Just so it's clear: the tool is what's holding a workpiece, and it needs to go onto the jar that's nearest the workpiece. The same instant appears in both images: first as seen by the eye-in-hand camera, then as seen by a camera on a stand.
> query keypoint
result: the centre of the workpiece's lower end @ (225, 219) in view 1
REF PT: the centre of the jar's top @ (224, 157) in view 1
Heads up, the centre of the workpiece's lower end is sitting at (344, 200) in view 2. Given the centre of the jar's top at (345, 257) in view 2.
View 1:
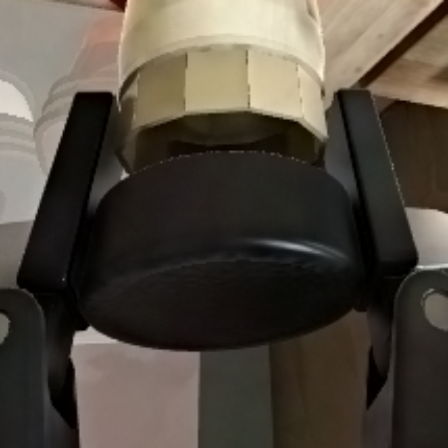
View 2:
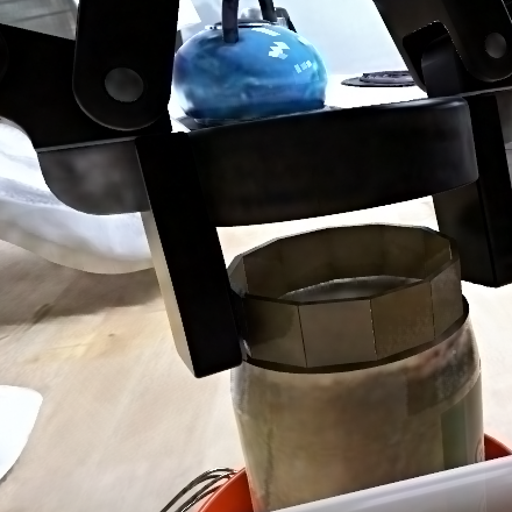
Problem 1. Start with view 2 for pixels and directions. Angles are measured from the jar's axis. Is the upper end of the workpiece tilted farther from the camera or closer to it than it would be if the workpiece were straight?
farther
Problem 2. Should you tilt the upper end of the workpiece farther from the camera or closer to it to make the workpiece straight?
closer
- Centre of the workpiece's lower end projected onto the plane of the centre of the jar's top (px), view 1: (225, 161)
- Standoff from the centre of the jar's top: 11 mm
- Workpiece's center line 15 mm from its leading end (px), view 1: (225, 307)
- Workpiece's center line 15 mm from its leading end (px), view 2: (328, 116)
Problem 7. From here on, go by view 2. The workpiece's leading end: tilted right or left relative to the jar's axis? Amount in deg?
Right, 4 degrees
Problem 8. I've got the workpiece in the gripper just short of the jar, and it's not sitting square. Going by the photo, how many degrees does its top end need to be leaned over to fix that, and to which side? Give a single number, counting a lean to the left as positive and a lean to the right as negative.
-4°
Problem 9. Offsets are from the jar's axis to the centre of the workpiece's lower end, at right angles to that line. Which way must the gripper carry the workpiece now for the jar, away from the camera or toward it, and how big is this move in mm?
Away from the camera, 2 mm.
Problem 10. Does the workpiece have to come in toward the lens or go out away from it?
out
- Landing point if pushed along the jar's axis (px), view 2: (351, 260)
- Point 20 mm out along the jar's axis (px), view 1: (225, 266)
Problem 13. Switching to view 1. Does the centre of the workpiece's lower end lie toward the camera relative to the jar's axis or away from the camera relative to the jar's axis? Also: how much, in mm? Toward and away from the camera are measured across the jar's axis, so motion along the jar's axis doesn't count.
Away, 2 mm
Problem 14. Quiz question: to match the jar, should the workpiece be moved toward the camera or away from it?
Toward it
